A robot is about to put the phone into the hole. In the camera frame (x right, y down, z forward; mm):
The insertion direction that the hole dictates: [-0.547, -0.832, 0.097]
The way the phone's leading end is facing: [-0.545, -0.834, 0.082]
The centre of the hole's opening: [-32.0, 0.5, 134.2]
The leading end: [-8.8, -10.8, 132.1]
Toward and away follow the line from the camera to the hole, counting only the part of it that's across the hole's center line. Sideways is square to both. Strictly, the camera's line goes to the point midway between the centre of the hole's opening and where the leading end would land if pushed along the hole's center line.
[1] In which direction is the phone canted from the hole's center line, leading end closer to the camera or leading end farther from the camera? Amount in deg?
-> closer, 1°
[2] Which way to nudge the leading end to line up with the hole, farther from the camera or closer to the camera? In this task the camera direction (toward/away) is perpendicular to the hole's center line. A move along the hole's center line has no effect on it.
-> farther
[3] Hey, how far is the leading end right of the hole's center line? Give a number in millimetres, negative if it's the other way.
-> 25.2
